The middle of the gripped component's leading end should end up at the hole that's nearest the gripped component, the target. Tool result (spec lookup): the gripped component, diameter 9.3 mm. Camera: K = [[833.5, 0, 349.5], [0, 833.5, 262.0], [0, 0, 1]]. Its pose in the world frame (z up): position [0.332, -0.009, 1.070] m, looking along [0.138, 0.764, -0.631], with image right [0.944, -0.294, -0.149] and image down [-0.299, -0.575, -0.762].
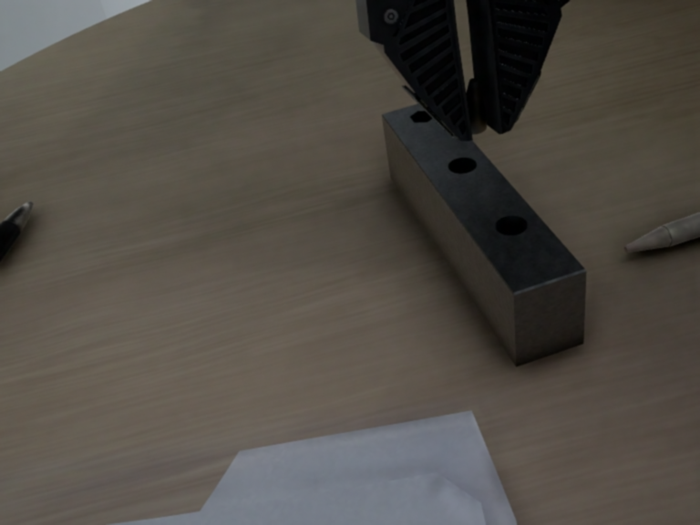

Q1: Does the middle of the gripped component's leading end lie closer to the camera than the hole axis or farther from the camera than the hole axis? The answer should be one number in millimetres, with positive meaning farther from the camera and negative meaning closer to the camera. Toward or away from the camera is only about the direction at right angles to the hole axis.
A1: 1.6

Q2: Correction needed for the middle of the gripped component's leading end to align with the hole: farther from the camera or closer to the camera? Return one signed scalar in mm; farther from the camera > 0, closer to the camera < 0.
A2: -1.6

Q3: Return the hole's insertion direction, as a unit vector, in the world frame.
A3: [0.00, 0.00, -1.00]

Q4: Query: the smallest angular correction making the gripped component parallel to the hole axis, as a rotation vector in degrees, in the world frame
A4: [-5, 0, 0]

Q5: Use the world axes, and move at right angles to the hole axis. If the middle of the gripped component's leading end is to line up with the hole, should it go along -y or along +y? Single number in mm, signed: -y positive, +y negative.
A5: -0.4

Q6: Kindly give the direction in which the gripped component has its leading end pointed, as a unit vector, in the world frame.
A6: [0.00, 0.09, -1.00]

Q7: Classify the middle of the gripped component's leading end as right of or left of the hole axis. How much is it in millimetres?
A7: right, 5.4 mm

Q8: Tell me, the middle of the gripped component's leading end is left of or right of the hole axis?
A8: right

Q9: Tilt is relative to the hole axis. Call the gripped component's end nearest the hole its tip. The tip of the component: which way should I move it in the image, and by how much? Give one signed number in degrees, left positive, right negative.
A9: -2°

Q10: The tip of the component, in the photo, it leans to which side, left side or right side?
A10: left

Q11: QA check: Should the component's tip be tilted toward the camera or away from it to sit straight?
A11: The tip should be tilted 5° toward the camera.

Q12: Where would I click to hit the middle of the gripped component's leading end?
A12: x=474, y=126

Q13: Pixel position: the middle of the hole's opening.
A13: x=462, y=165

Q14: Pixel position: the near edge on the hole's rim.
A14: x=462, y=173

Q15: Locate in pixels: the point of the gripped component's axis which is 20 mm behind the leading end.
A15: x=473, y=80

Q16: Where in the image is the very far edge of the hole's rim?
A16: x=461, y=157

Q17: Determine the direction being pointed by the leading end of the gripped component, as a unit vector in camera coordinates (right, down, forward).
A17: [0.12, 0.71, 0.69]

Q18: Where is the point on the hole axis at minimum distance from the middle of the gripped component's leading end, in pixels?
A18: x=459, y=130

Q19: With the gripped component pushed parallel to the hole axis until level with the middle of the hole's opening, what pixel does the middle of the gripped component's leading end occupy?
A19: x=476, y=161
